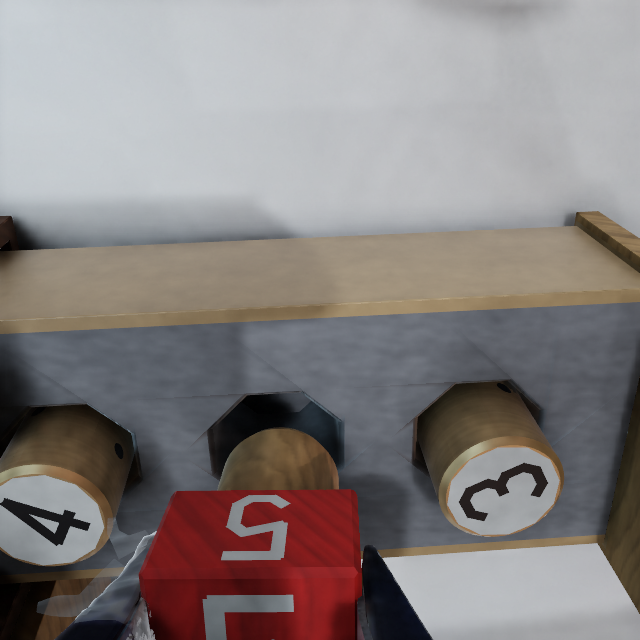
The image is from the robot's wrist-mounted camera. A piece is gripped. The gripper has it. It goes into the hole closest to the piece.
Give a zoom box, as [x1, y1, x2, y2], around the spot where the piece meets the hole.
[90, 280, 450, 640]
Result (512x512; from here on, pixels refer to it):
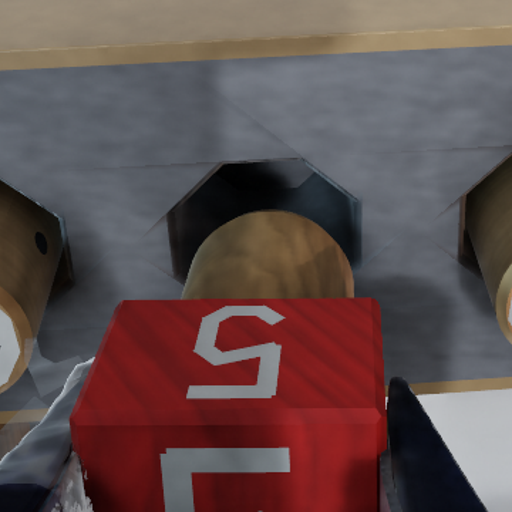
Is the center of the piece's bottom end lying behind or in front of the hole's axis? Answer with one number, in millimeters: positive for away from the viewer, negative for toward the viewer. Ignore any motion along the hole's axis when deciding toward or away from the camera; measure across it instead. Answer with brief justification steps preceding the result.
Leading end at [273, 272], hole at [266, 241]
Gap along the axis ≈ 4.5 mm
Pushed straight in, it lands at [272, 254]
Its miss has a component of 12.9 px away from the viewer
Scale that way ≈ 5.33 px/mm
Offset = 12.9 / 5.33 = 2.4 mm
Final answer: 2.4
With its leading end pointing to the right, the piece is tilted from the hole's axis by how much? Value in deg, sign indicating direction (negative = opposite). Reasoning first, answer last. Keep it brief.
Leading end at [273, 272]
30 mm back along its center line: [254, 404]
If it were straight, that would be at [277, 432]
The difference has a component of 22.4 px to the left
At about 8.39 px/mm, that's 22.4 / 8.39 = 2.7 mm
Its back end leans asin(2.7 / 30) = 5° that way, so its leading end points to the right
Final answer: 5
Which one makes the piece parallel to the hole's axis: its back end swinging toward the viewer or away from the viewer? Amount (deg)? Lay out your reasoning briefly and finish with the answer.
If it were straight, the piece would be seen about 39° from end-on
It's seen about 31° from end-on
Its back end leans 39 - 31 = 8° toward the viewer, so its leading end points away from the viewer
Final answer: away, 8 degrees
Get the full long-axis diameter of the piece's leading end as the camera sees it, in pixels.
149 px
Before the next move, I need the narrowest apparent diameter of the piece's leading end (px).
130 px
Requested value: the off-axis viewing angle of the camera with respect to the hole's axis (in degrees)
37 degrees
